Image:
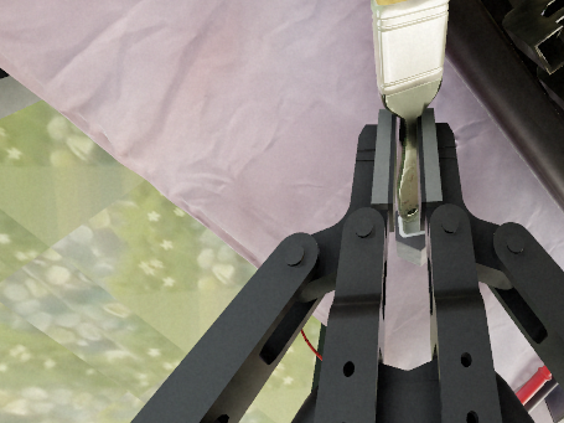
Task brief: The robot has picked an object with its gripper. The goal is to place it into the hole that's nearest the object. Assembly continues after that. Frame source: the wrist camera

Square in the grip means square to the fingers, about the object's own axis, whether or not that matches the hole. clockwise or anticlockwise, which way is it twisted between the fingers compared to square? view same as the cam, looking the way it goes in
anticlockwise

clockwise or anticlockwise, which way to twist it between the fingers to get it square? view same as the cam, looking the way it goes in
clockwise

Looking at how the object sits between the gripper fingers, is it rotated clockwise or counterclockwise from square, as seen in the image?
Counterclockwise

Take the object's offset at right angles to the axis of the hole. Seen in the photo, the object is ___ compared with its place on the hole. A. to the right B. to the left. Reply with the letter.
B

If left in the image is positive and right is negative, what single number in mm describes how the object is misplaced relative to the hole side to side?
+4 mm

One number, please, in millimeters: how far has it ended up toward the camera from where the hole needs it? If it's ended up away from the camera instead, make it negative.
-1 mm

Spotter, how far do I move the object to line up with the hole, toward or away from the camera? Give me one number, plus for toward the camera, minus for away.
+1 mm

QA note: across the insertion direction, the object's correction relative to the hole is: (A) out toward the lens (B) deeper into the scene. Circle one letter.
A

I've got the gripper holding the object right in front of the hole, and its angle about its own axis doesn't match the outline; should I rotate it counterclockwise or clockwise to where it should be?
Rotate it 15.5° clockwise.
